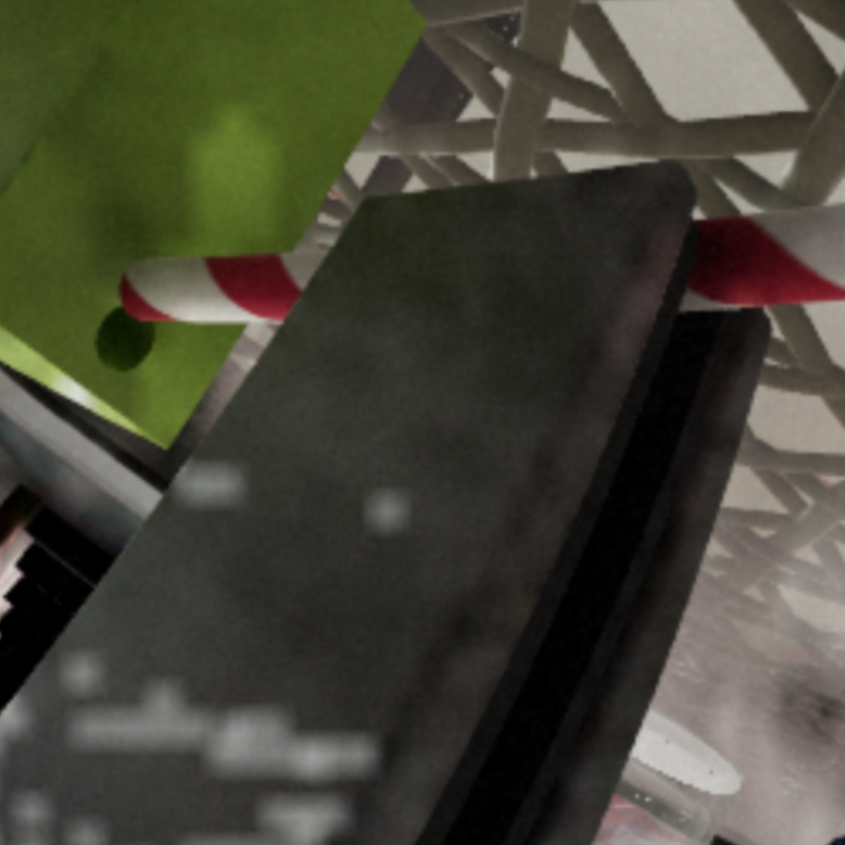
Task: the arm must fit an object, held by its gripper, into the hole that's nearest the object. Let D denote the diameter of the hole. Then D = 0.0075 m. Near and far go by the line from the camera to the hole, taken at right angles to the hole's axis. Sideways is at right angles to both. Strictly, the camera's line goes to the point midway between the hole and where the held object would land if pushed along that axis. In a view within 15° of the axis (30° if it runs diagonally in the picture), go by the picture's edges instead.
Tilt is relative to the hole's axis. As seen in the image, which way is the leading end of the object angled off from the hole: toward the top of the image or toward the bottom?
bottom

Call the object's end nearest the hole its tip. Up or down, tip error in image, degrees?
Down 13°

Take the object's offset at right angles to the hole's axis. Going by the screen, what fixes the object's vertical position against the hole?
Bring it lower

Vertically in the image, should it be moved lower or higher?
Lower
